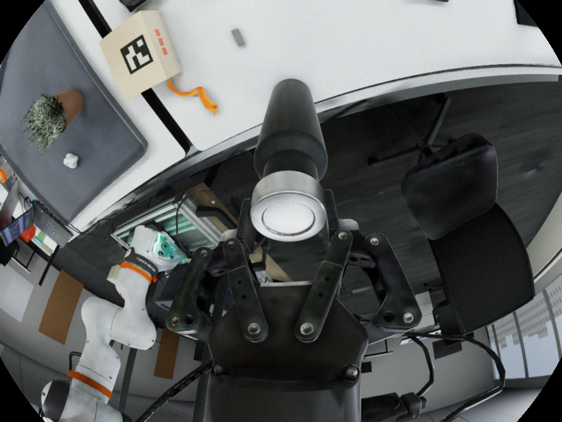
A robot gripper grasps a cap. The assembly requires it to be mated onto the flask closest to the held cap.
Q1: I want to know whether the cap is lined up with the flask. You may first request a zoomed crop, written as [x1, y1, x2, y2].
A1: [230, 130, 350, 250]
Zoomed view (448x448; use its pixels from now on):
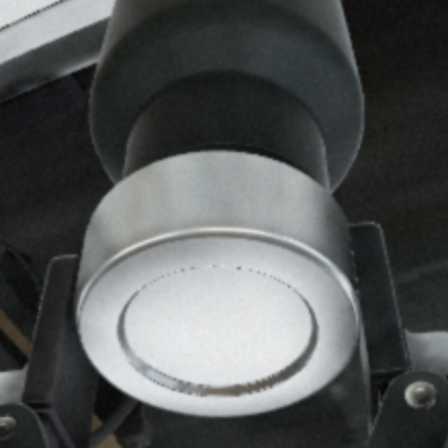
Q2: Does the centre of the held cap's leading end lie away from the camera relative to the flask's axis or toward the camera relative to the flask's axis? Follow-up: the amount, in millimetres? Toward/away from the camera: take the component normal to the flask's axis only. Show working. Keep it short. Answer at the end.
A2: Leading end at x=219, y=257, flask at x=224, y=231
Gap along the axis ≈ 10.5 mm
Pushed straight on, it lands at x=219, y=223
Its miss has a component of 8.0 px toward the camera
Scale that way ≈ 3.4 px/mm
Offset = 8.0 / 3.4 = 2.4 mm
Final answer: 2.4 mm toward
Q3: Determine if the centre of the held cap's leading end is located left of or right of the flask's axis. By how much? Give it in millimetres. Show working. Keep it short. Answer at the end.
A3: Leading end at x=219, y=257, flask at x=224, y=231
Gap along the axis ≈ 10.5 mm
Pushed straight on, it lands at x=219, y=223
Its miss has a component of 5.0 px left
Scale that way ≈ 4.55 px/mm
Offset = 5.0 / 4.55 = 1.1 mm
Final answer: 1.1 mm left
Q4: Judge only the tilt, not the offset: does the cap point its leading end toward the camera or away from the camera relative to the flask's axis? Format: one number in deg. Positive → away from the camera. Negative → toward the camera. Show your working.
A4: If it were straight, the cap would be seen about 44° from end-on
It's seen about 45° from end-on
Its tail end leans 45 - 44 = 1° away from the camera, so its leading end points toward the camera
Final answer: -1
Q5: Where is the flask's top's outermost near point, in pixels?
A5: x=226, y=141
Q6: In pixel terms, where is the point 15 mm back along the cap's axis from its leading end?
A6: x=218, y=310
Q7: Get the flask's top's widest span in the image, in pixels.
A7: 219
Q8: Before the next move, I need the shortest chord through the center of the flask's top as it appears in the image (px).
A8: 164
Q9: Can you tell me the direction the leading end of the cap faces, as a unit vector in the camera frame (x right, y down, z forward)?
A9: [0.03, -0.74, 0.67]
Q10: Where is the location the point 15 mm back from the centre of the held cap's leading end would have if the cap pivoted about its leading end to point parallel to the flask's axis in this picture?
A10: x=217, y=310
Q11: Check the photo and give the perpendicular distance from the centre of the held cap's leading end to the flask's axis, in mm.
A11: 2.6
